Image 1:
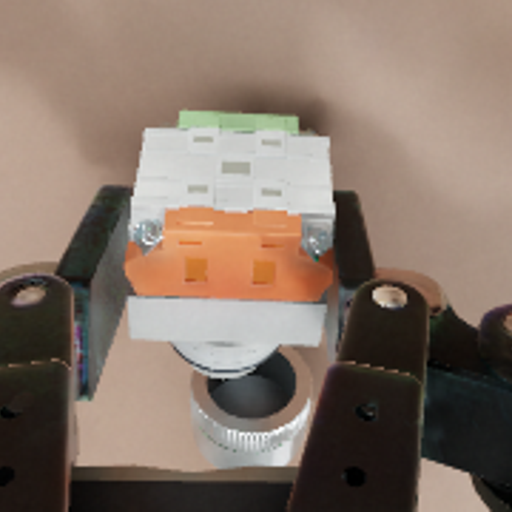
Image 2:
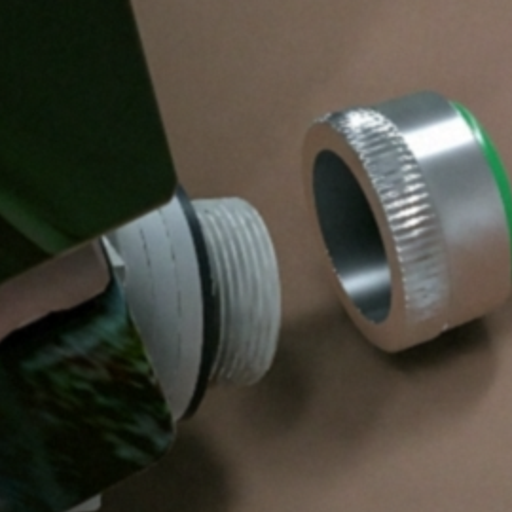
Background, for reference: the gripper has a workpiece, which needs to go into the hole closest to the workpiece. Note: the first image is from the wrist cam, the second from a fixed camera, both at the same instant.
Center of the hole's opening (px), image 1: (251, 379)
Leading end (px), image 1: (225, 333)
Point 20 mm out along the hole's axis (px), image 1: (255, 312)
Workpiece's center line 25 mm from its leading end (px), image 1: (229, 266)
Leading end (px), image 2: (244, 290)
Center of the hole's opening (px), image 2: (351, 236)
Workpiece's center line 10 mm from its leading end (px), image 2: (159, 298)
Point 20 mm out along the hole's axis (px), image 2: (190, 291)
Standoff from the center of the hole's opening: 15.9 mm
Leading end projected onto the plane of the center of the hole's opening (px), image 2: (373, 246)
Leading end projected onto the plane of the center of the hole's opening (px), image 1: (223, 386)
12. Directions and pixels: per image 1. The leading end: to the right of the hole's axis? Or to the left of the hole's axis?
Left
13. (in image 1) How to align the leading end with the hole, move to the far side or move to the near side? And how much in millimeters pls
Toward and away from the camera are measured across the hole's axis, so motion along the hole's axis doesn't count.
2.2 mm to the far side
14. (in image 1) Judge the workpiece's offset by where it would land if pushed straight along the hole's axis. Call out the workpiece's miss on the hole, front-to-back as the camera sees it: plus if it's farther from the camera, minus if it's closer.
-2.2 mm
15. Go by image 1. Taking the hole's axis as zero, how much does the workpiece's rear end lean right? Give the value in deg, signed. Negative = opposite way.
+1
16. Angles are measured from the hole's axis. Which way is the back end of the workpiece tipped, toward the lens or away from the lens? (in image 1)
Toward the lens
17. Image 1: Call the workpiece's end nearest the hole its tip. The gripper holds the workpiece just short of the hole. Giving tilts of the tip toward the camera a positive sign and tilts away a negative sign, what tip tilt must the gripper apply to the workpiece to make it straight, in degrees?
+15°
